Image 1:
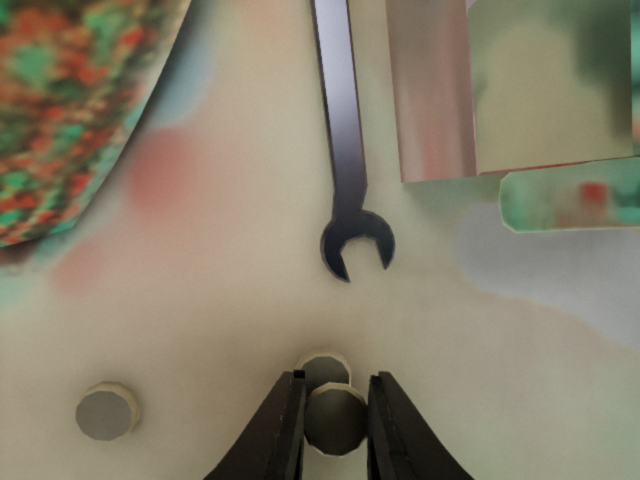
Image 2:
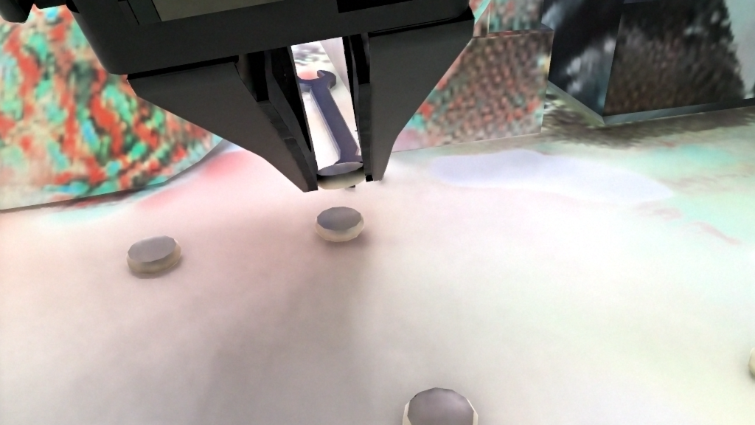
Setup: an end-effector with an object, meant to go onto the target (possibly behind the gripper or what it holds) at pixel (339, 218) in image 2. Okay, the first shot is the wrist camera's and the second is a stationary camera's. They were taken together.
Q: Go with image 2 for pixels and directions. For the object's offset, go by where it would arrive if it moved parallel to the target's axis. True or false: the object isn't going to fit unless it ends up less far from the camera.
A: False
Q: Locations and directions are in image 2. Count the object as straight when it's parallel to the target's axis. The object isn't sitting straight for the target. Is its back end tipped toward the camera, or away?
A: Away
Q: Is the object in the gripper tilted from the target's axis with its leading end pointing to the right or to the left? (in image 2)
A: right
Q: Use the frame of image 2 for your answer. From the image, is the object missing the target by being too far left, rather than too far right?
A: No
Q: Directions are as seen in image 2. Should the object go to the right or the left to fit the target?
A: It should go to the left.
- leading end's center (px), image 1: [335, 416]
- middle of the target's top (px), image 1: [323, 381]
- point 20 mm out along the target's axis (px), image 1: [331, 422]
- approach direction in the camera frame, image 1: [-0.09, -0.12, 0.99]
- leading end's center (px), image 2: [342, 182]
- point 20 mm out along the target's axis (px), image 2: [335, 163]
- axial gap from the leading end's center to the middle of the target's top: 14.2 mm
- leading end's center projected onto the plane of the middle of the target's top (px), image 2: [344, 220]
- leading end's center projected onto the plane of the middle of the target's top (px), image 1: [329, 387]
